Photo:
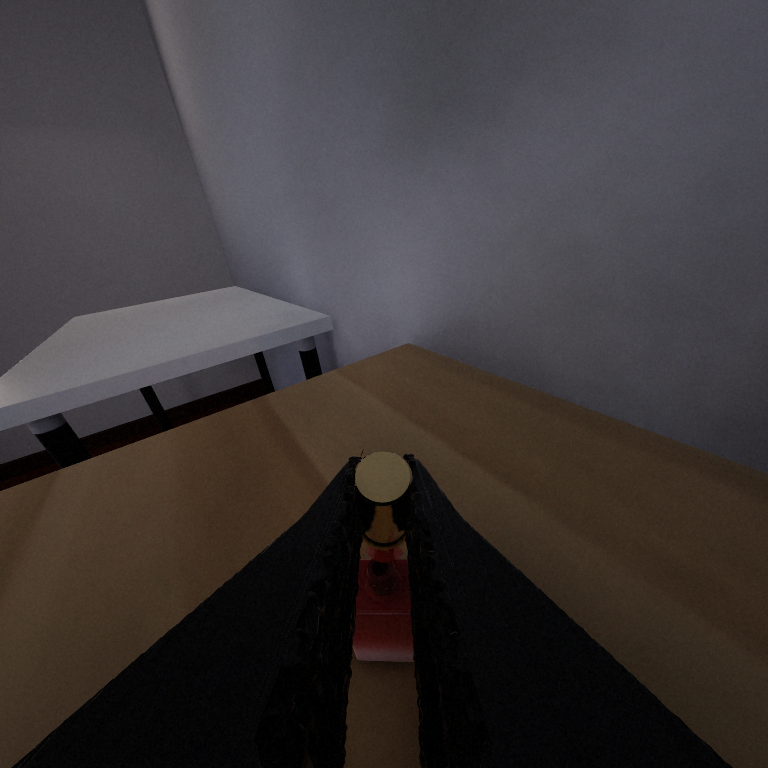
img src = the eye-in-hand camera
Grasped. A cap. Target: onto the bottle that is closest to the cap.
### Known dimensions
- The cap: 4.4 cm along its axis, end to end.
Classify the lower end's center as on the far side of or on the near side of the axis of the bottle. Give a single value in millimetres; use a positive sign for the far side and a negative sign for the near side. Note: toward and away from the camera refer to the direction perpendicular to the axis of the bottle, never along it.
-1
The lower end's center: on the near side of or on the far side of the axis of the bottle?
Near side
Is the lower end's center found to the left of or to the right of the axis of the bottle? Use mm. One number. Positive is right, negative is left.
4
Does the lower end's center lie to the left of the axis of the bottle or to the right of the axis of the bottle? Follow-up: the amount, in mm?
Right, 4 mm
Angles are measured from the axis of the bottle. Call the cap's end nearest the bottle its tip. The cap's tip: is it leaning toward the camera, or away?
away
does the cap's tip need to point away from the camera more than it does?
no
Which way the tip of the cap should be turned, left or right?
It should be turned to the right.
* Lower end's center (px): (385, 535)
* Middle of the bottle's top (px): (380, 567)
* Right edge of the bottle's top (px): (393, 564)
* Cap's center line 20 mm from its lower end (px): (384, 512)
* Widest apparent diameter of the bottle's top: 28 px
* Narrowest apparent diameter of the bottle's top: 25 px
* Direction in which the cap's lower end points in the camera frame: [0.02, 0.70, 0.71]
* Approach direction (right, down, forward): [0.12, 0.88, 0.46]
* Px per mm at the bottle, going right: 2.6
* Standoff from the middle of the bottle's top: 19 mm
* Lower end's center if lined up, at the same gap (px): (373, 535)
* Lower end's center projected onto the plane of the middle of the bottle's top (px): (390, 567)
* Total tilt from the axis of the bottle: 19 deg
